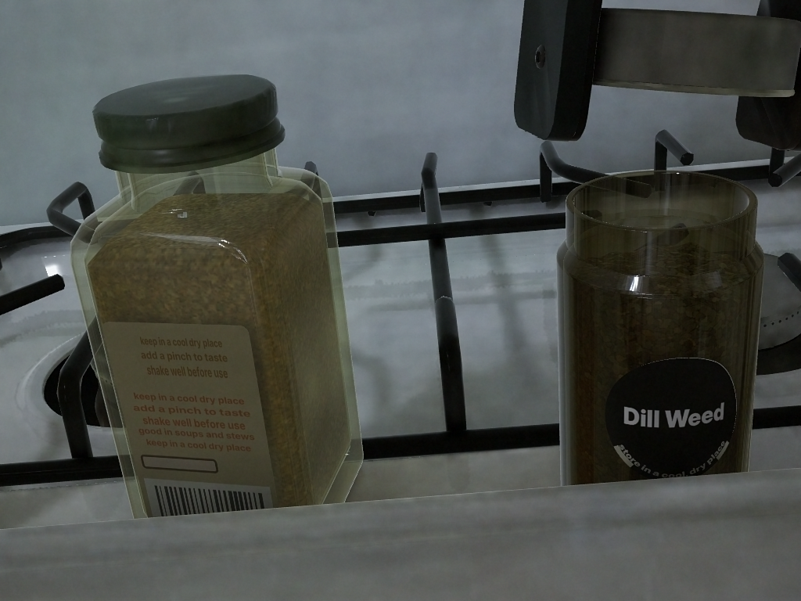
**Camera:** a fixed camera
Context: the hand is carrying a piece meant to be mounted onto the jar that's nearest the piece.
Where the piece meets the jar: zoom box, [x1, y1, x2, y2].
[431, 0, 801, 370]
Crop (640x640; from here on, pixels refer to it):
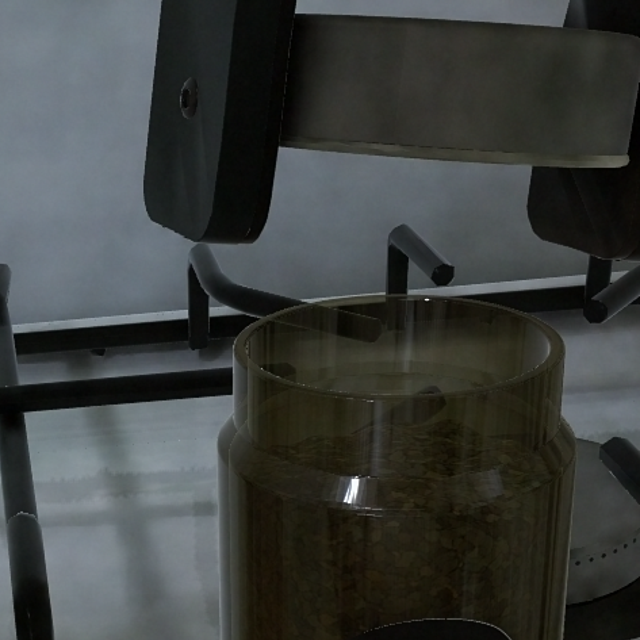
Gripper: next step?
Tilt the piece's top 5.8° left and 10.8° to the near side, pivoting on its leading end. Move the piece 1.7 mm left and 4.6 mm to the far side. Then slide it straight on.
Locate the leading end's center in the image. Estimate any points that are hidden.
x=415, y=150
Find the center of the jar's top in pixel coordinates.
x=395, y=341
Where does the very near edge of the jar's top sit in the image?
x=392, y=399
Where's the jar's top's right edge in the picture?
x=566, y=342
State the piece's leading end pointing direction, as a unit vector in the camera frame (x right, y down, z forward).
[-0.06, 0.96, 0.27]
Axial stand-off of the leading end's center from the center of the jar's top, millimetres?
24.4 mm
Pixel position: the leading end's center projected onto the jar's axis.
x=400, y=142
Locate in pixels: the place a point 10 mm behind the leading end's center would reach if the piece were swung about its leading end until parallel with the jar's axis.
x=418, y=60
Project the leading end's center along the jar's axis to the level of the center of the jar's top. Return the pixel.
x=408, y=354
